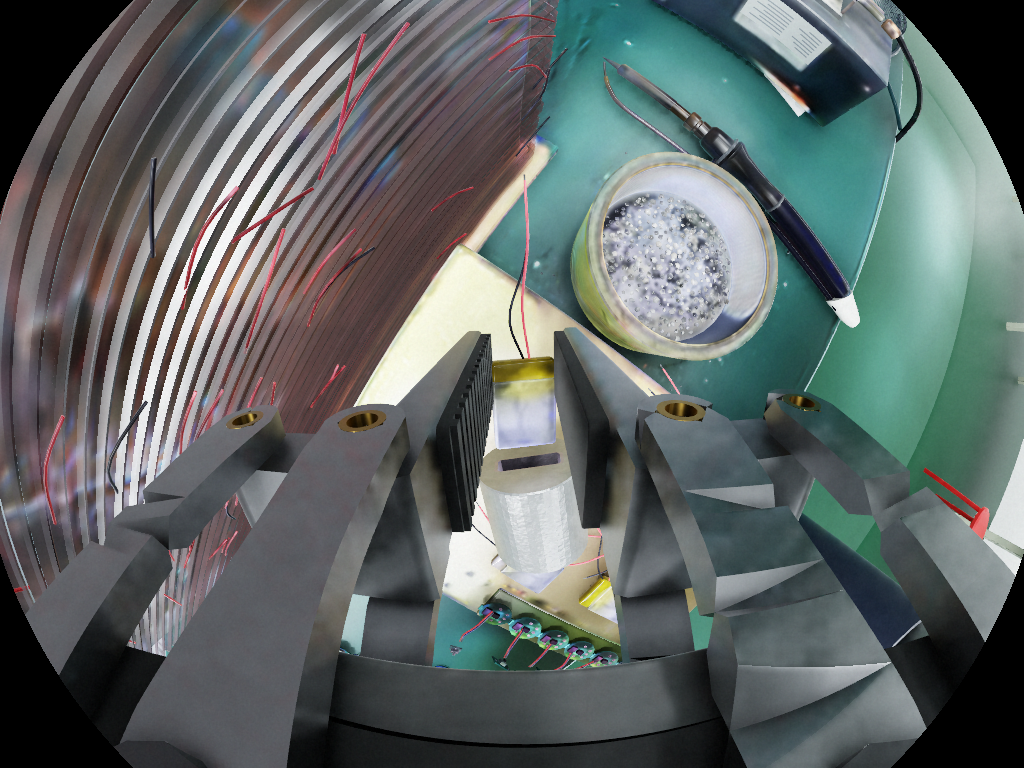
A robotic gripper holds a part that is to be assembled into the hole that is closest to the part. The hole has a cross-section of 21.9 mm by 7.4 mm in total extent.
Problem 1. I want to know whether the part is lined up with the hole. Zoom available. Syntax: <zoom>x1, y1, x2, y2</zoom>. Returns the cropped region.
<zoom>350, 200, 650, 500</zoom>
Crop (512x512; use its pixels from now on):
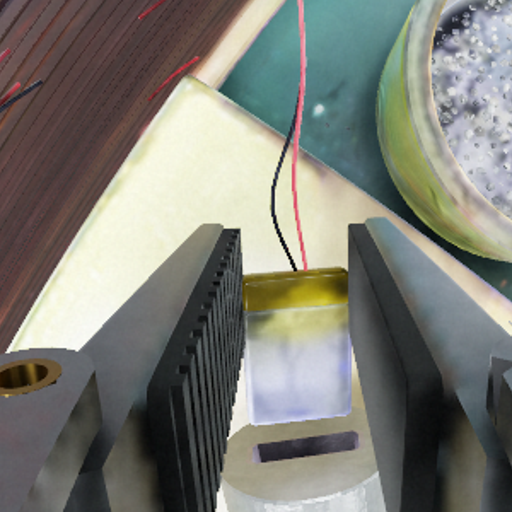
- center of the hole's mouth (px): (305, 447)
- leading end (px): (299, 415)
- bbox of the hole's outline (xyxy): [251, 430, 360, 464]
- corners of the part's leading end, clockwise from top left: (246, 414), (345, 403), (352, 416), (249, 428)
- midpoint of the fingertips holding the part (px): (296, 282)
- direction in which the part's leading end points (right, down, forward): [0.04, 0.94, 0.34]
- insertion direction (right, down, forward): [0.16, 0.93, 0.33]
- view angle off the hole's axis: 58°
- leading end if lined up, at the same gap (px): (299, 412)
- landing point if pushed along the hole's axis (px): (305, 451)
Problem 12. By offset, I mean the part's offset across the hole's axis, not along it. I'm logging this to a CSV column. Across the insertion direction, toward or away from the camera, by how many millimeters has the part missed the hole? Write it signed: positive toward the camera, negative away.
2
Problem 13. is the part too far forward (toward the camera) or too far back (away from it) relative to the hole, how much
too far forward, 2 mm
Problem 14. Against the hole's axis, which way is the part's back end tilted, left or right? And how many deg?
7° right
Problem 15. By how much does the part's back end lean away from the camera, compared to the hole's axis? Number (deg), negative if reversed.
-1
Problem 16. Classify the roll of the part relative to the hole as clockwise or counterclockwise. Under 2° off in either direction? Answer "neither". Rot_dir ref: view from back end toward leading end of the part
counterclockwise
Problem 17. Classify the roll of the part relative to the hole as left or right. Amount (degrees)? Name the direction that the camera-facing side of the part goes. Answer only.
9° right
